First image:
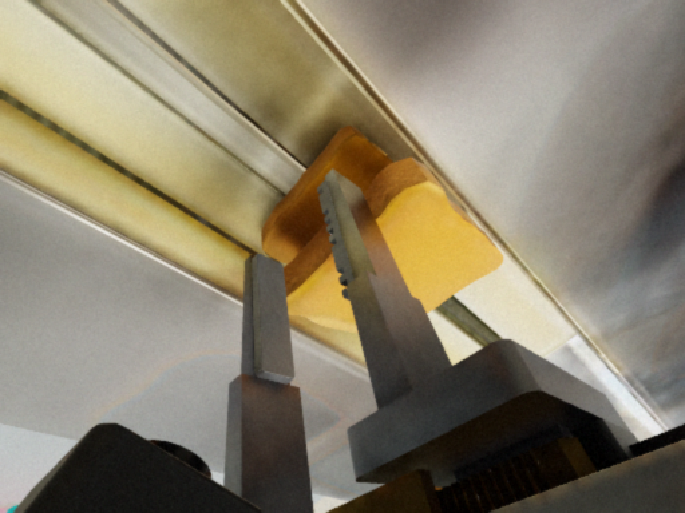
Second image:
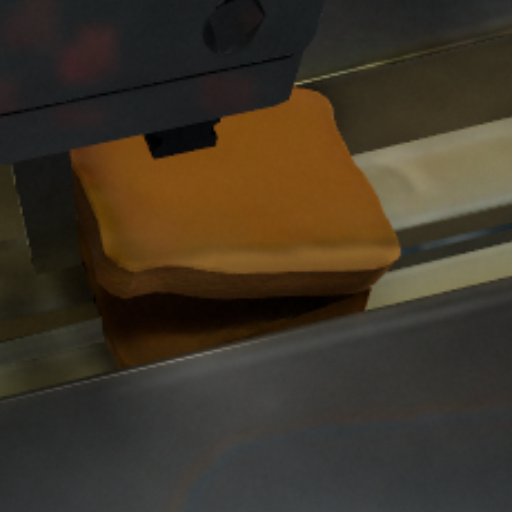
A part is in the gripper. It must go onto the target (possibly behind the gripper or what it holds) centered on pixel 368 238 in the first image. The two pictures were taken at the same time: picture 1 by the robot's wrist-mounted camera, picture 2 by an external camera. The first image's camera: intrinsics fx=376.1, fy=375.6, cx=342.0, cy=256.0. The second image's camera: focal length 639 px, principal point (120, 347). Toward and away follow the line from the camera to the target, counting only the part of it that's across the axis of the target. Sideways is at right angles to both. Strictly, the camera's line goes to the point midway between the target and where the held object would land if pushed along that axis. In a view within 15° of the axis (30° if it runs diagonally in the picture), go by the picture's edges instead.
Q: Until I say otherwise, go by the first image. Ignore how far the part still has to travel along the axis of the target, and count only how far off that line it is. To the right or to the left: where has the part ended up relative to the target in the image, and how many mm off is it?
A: To the right, 3.6 mm

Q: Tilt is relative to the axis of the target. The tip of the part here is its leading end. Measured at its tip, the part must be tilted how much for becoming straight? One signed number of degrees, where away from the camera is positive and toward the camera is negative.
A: +19°

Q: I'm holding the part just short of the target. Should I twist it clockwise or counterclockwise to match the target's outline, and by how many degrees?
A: Counterclockwise, 5 degrees.

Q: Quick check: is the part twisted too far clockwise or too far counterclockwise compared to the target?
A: clockwise
